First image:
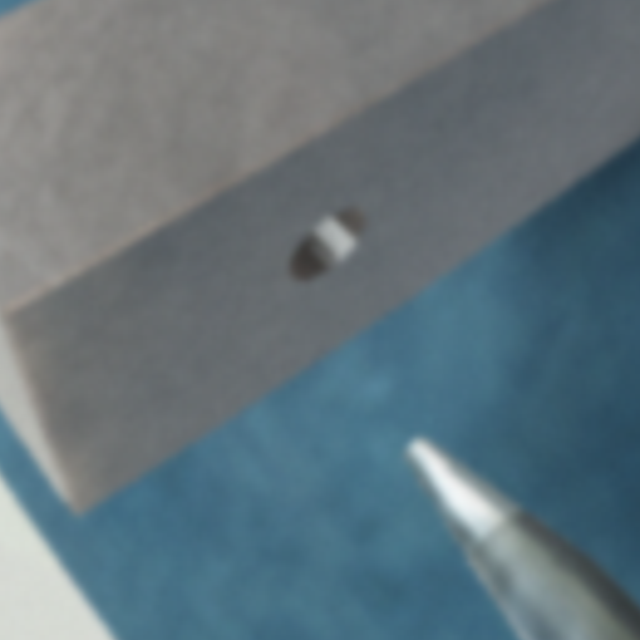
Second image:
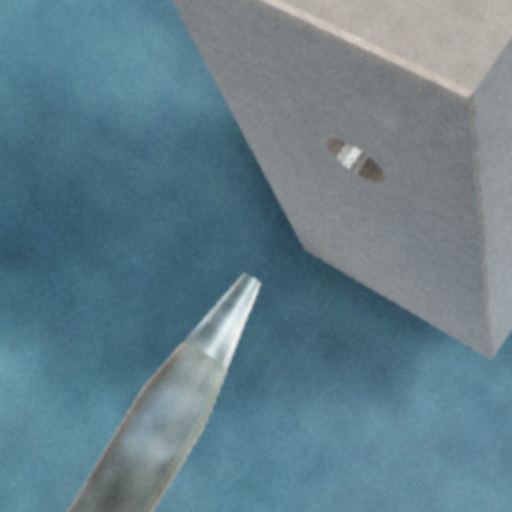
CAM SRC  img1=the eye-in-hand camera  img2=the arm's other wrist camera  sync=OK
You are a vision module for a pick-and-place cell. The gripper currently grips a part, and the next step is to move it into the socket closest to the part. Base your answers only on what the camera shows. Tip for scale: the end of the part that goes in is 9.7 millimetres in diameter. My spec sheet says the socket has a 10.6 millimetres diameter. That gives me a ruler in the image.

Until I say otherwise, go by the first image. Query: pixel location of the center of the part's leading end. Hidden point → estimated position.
(415, 447)
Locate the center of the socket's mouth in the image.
(327, 245)
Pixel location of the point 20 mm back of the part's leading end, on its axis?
(551, 592)
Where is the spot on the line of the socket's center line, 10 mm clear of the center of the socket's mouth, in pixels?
(386, 307)
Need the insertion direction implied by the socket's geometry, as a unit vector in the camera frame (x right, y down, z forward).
[-0.64, -0.59, 0.49]
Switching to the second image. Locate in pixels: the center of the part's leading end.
(251, 279)
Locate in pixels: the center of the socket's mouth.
(355, 160)
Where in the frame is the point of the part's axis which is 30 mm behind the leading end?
(135, 470)
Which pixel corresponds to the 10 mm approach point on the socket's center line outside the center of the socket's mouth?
(317, 215)
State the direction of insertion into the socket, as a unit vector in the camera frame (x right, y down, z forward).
[0.58, -0.81, 0.12]
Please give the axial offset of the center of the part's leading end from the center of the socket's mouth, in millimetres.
24.6 mm
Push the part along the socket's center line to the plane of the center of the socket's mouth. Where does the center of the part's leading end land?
(352, 136)
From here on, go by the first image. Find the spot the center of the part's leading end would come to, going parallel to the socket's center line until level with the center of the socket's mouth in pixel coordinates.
(263, 280)
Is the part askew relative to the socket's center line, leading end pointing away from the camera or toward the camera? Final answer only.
away
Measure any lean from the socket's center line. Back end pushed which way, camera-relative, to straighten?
Away from the camera.
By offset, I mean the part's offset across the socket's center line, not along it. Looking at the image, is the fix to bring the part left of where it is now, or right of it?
The fix is to bring it right.
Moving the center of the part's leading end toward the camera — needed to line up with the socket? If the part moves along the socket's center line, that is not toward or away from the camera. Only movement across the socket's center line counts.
no
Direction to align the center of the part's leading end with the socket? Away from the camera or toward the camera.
away
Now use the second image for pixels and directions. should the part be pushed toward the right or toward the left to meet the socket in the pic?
toward the right
